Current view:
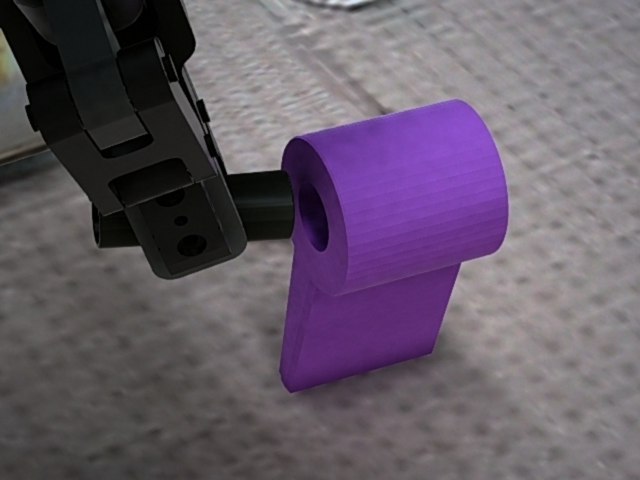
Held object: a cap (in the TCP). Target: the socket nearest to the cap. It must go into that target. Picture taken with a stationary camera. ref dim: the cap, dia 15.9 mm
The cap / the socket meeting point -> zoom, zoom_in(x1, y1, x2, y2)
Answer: zoom_in(30, 30, 400, 400)
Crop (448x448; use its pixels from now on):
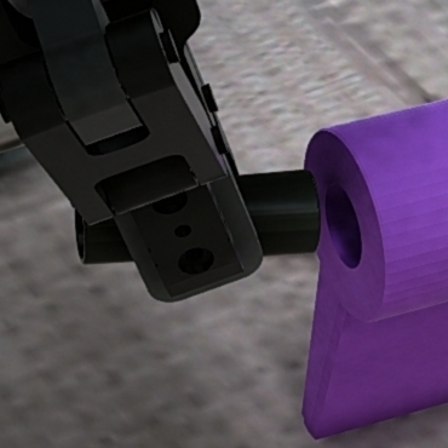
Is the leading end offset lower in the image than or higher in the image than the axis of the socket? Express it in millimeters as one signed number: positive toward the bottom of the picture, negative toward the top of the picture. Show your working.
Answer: Leading end at (311, 211), socket at (343, 226)
Gap along the axis ≈ 5.6 mm
Pushed straight in, it lands at (338, 204)
Its miss has a component of 22.0 px toward the top of the picture
Scale that way ≈ 5.31 px/mm
Offset = 22.0 / 5.31 = 4.1 mm
Answer: -4.1
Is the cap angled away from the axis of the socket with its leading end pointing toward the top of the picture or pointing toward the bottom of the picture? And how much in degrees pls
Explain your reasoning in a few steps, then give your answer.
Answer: Leading end at (311, 211)
30 mm back along its center line: (153, 223)
If it were straight, that would be at (162, 248)
The difference has a component of 26.9 px toward the top of the picture
At about 5.43 px/mm, that's 26.9 / 5.43 = 5.0 mm
Its tail end leans asin(5.0 / 30) = 10° that way, so its leading end points toward the bottom of the picture
Answer: Down, 10°
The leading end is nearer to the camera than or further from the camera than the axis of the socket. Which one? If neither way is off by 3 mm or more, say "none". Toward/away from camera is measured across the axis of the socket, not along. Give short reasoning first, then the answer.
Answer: Leading end at (311, 211), socket at (343, 226)
Gap along the axis ≈ 5.6 mm
Pushed straight in, it lands at (338, 204)
Its miss has a component of 0.6 px nearer to the camera
Scale that way ≈ 1.85 px/mm
Offset = 0.6 / 1.85 = 0.3 mm
Answer: none
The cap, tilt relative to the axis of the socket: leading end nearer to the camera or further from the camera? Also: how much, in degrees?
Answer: Nearer, 7°
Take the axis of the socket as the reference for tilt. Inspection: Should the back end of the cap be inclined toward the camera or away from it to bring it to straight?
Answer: The back end should be inclined 7° toward the camera.
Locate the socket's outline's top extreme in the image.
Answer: (332, 183)
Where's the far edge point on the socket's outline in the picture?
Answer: (328, 229)
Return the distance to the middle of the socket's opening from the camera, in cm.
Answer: 48.4 cm
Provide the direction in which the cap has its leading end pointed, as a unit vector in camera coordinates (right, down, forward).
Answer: [0.97, -0.08, 0.23]
